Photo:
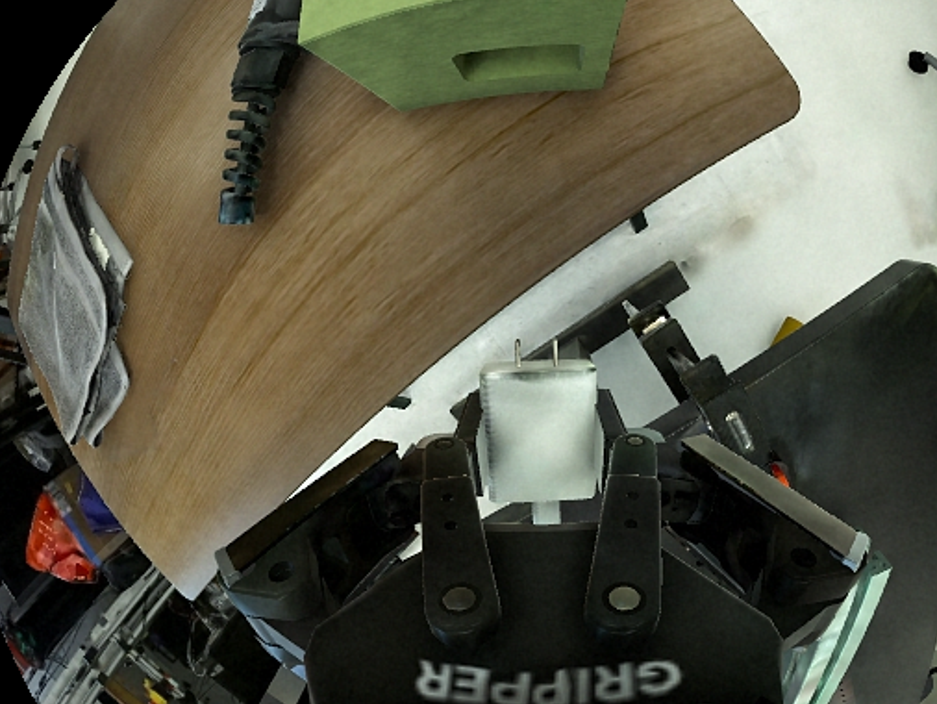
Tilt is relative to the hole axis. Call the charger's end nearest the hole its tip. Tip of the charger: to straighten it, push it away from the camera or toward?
Toward

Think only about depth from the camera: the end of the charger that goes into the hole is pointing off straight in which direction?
Away from the camera

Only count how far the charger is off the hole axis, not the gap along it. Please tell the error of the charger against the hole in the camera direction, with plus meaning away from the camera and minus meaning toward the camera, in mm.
-3.4 mm

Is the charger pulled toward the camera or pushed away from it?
pulled

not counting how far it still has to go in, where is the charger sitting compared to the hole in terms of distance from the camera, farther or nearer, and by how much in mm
nearer, 3.4 mm

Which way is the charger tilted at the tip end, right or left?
Right

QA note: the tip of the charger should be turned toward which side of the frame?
Left

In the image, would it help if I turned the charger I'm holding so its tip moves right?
No
